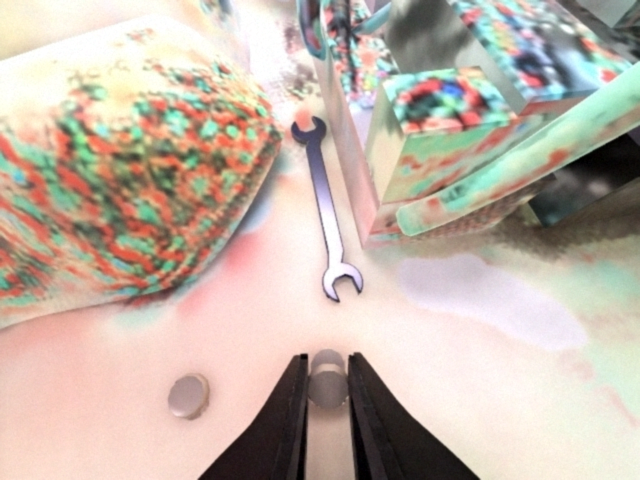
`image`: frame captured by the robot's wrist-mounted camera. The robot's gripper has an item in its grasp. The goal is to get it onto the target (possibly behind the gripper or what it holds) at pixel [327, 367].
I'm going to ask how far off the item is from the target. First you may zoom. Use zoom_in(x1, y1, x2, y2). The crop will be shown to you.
zoom_in(290, 330, 400, 440)
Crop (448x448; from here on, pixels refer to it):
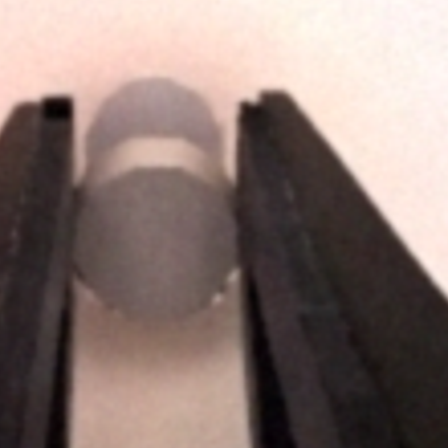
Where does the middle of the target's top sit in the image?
[154, 153]
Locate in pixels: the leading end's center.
[154, 210]
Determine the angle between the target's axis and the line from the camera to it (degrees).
3 degrees
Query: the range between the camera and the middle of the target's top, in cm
11.4 cm
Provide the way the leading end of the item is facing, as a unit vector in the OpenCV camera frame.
[0.00, -0.07, 1.00]
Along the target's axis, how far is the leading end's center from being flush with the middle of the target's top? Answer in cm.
Can't tell exactly when looking along the axis: about 0.3 to 1.5 cm. A side view would settle it.
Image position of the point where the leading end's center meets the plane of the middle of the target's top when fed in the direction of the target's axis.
[152, 199]
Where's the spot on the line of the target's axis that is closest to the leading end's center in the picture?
[156, 159]
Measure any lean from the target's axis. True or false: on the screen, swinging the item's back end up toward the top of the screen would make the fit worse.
False
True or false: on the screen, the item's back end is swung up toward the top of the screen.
False
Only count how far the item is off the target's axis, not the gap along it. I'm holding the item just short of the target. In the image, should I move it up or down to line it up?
up
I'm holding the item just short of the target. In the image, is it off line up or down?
down
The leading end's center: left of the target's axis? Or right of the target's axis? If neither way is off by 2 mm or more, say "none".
none
